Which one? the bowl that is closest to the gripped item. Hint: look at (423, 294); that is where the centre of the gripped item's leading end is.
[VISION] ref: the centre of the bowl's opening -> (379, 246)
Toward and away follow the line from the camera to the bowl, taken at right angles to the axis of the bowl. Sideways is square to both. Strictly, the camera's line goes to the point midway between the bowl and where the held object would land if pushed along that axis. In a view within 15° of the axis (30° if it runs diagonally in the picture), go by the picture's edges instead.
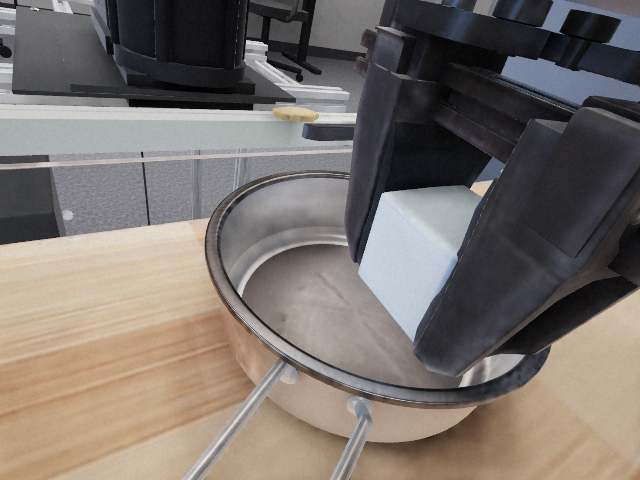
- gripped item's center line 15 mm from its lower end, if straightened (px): (448, 245)
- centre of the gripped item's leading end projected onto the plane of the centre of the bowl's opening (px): (420, 301)
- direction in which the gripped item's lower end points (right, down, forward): [-0.17, 0.80, 0.57]
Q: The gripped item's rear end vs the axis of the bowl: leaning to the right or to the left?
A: left
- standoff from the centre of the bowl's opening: 2.1 mm
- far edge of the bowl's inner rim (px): (410, 191)
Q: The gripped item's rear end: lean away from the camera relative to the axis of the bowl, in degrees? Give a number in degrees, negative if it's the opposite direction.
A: -1
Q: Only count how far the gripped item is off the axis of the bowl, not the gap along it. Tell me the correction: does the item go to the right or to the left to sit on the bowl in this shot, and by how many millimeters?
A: To the left, 15.0 millimeters
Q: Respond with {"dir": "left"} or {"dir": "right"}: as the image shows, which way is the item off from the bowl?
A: {"dir": "right"}
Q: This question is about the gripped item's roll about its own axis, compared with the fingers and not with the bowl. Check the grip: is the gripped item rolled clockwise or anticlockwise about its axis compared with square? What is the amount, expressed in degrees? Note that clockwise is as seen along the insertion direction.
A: anticlockwise, 5°
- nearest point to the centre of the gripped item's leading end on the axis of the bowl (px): (381, 240)
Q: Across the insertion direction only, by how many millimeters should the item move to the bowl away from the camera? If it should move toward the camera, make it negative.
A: +15.4 mm
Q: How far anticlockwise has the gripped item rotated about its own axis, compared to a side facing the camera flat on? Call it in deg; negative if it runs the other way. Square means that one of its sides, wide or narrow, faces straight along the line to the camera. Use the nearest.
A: -35
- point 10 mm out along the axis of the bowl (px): (390, 217)
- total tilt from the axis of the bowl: 2°
